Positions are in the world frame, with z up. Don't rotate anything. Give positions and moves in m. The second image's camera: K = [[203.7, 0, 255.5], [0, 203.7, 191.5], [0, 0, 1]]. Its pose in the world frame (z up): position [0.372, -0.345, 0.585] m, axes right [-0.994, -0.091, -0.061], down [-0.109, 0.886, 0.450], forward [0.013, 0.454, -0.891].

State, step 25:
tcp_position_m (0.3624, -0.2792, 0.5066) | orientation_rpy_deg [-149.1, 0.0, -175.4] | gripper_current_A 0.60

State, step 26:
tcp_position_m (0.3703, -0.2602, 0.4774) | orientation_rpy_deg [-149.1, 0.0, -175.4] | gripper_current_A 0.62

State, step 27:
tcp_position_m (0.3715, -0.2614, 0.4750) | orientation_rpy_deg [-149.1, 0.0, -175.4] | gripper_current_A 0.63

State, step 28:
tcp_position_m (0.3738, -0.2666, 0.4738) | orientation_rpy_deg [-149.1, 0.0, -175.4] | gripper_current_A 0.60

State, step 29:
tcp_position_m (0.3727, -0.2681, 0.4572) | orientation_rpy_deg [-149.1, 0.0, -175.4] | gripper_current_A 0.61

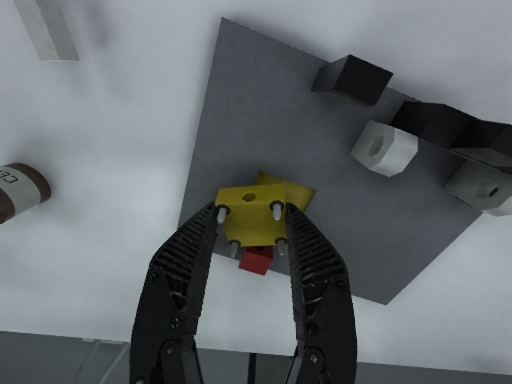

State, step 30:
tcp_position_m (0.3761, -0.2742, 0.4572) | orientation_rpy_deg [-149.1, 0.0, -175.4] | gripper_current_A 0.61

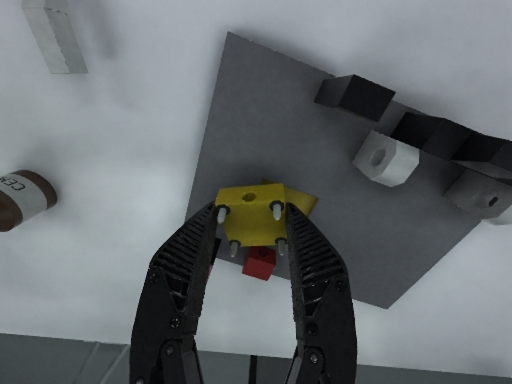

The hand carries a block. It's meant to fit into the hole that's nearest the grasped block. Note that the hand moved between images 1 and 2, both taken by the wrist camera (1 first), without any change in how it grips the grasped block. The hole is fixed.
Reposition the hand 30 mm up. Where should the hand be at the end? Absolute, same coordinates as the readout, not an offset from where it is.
(0.3761, -0.2742, 0.4872)

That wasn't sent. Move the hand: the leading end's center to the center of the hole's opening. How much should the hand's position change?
(-0.0202, 0.0059, -0.0069)
